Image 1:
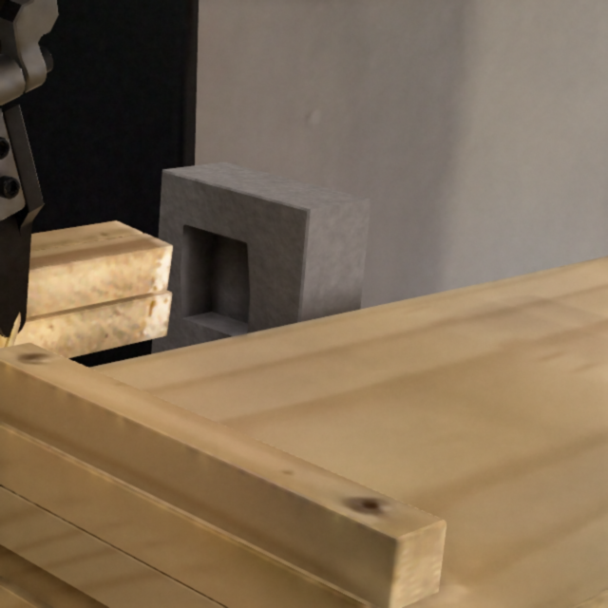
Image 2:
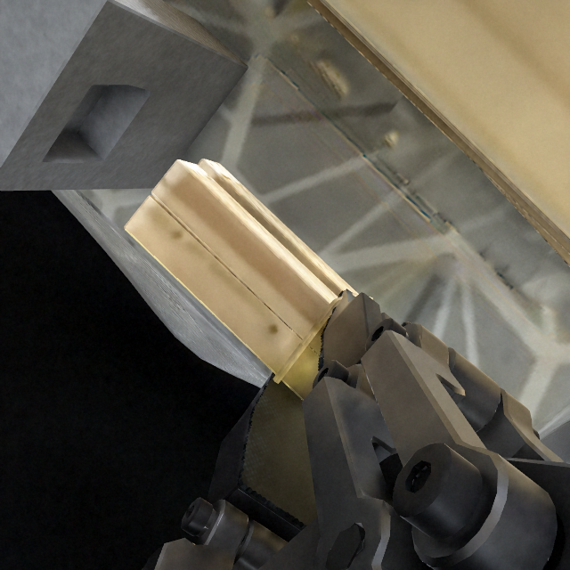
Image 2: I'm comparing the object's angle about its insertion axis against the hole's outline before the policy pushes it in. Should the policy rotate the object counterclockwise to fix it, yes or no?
Yes.
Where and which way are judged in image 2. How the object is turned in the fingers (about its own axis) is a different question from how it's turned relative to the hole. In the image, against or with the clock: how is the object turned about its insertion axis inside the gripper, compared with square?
with the clock
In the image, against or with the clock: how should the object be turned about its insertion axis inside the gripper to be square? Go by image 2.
against the clock
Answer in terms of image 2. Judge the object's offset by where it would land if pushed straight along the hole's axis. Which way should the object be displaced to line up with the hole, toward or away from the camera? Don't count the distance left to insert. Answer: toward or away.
away
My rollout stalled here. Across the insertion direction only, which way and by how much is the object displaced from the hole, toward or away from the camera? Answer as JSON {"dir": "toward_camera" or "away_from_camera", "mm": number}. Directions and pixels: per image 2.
{"dir": "toward_camera", "mm": 7.4}
